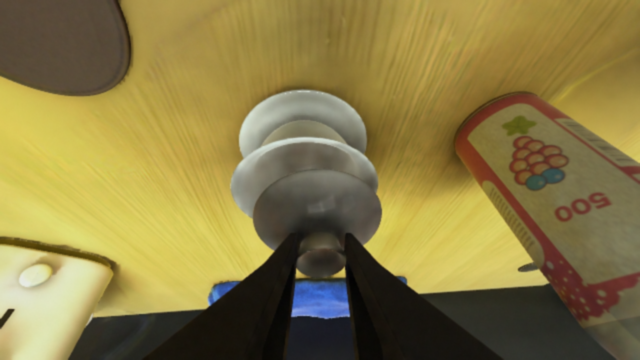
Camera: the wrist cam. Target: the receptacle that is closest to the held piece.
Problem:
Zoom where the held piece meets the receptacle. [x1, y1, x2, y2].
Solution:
[210, 90, 460, 340]
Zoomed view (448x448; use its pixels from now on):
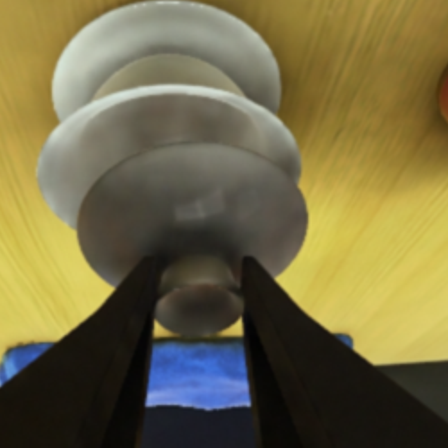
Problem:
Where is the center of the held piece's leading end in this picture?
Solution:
(193, 233)
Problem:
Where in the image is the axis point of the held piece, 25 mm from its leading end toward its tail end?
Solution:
(198, 299)
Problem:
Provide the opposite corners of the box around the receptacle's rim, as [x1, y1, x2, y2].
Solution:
[47, 94, 291, 249]
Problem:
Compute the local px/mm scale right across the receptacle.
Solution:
2.9
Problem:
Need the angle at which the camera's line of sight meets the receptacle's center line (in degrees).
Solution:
52°
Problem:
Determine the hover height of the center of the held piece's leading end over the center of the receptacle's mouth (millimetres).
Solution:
15 mm
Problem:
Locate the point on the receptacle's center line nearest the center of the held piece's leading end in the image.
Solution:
(173, 225)
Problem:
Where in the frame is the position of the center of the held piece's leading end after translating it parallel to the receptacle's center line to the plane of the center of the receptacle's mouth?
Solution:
(190, 198)
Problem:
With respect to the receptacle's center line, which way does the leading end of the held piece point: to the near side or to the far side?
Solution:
far side
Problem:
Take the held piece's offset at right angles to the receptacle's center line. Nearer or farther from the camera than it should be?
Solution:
farther
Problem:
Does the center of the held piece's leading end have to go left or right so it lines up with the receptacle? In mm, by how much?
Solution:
left, 6 mm
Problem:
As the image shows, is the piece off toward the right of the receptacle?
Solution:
Yes
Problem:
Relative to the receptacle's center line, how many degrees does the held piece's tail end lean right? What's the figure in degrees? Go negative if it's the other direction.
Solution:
-1
